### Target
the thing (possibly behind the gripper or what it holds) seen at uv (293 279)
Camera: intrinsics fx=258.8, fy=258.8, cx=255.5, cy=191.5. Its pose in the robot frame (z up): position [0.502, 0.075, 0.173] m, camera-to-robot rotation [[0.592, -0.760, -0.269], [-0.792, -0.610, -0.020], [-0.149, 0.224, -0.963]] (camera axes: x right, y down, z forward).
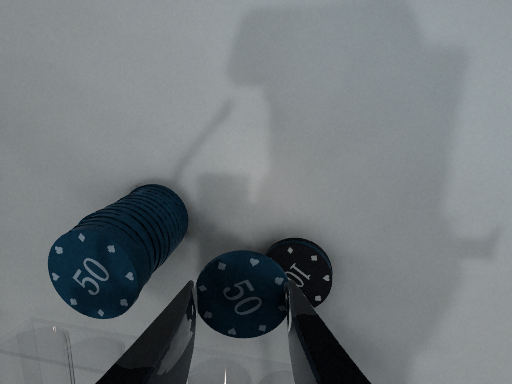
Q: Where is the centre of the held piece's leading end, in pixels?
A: (243, 293)
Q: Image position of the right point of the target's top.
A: (331, 287)
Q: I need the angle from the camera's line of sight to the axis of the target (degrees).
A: 31
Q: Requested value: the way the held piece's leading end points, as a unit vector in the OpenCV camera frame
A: [0.01, -0.25, 0.97]
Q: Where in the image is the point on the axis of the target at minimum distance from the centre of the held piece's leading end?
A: (293, 321)
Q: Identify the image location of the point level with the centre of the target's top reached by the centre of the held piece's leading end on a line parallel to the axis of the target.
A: (254, 258)
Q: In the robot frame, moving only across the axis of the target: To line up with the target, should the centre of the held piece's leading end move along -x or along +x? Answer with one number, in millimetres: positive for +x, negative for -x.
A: 4
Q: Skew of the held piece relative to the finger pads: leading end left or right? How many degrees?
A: Can't tell exactly from this view: somewhere between 5 deg left and 27 deg right. I'd look again from closer, or from another side.
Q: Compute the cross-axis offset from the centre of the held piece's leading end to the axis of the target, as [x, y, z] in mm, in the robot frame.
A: [3.7, -22.5, 0.0]
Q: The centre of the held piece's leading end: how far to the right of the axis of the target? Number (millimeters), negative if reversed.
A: -21
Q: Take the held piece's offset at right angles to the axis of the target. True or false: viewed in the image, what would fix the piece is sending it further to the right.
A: True
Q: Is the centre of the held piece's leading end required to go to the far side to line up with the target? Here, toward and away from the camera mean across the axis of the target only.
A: Yes
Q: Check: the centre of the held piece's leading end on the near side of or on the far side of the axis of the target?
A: Near side
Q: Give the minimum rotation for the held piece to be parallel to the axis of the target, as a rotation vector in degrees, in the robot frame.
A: [-8, -4, 0]
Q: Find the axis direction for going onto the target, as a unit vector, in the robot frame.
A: [0.00, 0.00, -1.00]
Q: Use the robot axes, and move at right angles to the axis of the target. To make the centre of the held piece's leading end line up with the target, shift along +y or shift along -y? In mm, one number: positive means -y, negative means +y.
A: 23
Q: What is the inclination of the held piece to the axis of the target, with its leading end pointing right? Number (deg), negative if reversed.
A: -8
